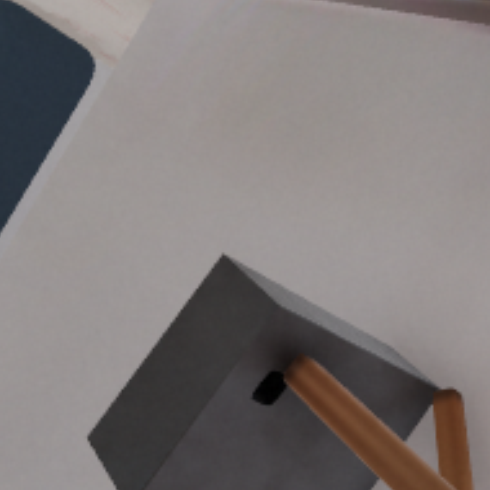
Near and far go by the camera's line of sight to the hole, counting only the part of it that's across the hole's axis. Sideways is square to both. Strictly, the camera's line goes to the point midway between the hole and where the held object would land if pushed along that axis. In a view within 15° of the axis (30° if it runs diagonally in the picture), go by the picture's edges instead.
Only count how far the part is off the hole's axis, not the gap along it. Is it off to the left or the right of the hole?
right

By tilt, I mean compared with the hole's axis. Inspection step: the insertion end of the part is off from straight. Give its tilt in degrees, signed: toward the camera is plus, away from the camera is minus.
-4°
